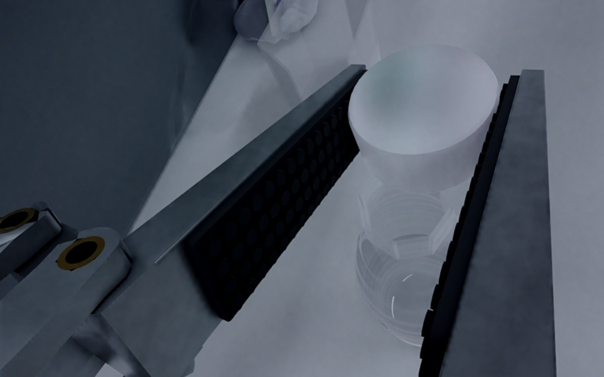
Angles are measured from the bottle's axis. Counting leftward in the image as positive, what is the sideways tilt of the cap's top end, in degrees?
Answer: 3.4°
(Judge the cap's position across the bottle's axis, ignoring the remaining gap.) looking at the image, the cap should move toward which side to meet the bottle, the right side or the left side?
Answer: the left side
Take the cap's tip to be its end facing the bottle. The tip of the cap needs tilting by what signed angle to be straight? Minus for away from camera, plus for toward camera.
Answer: -3.5°
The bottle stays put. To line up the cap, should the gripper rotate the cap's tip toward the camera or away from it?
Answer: Rotate the tip 3.5° away from the camera.
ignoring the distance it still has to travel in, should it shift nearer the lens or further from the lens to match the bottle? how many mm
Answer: nearer the lens, 11 mm
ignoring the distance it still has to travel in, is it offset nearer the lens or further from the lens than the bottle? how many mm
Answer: further from the lens, 11 mm
